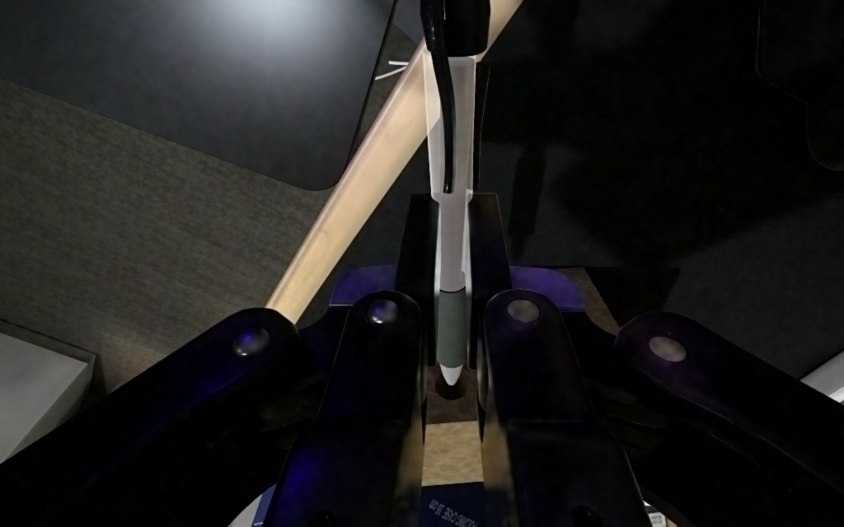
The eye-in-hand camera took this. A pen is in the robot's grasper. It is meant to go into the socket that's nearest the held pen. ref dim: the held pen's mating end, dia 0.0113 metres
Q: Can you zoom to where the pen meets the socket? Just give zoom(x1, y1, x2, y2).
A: zoom(390, 310, 510, 430)
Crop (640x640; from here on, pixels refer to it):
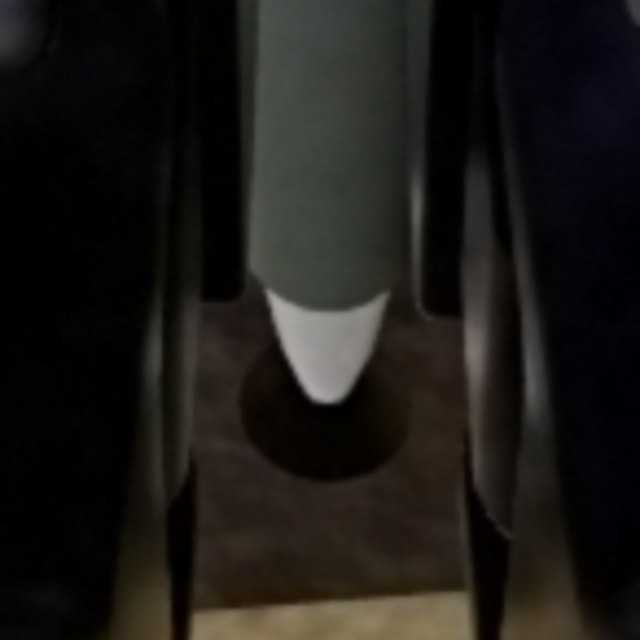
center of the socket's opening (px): [326, 403]
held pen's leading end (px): [327, 380]
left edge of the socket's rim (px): [238, 400]
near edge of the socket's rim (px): [325, 482]
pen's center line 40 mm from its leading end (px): [329, 21]
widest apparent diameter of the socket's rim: 177 px
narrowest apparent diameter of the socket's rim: 151 px
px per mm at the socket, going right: 13.9
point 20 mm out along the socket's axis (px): [328, 227]
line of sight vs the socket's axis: 34°
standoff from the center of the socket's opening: 2.4 mm
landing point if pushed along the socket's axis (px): [326, 399]
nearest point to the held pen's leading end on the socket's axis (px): [326, 383]
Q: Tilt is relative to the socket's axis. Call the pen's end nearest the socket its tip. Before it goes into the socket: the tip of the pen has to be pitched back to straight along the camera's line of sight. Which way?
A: Toward the lens
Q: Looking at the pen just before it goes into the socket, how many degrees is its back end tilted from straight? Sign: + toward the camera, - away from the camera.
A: +4°
